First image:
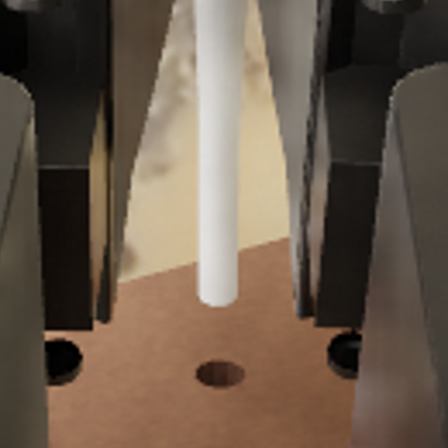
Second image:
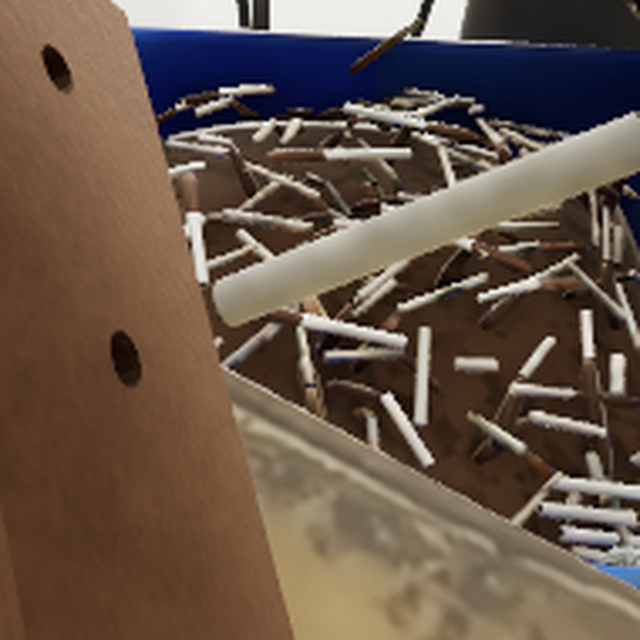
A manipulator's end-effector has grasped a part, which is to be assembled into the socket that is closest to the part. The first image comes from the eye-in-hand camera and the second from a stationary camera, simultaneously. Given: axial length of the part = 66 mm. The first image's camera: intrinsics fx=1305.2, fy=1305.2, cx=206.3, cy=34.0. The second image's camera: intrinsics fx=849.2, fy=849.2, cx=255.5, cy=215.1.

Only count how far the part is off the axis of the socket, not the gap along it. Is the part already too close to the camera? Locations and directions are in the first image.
Yes
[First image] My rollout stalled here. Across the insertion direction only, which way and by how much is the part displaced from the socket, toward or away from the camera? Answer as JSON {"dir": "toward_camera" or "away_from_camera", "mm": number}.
{"dir": "toward_camera", "mm": 2.3}
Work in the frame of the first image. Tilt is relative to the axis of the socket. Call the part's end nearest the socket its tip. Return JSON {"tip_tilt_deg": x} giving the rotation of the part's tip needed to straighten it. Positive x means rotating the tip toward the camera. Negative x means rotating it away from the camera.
{"tip_tilt_deg": 2}
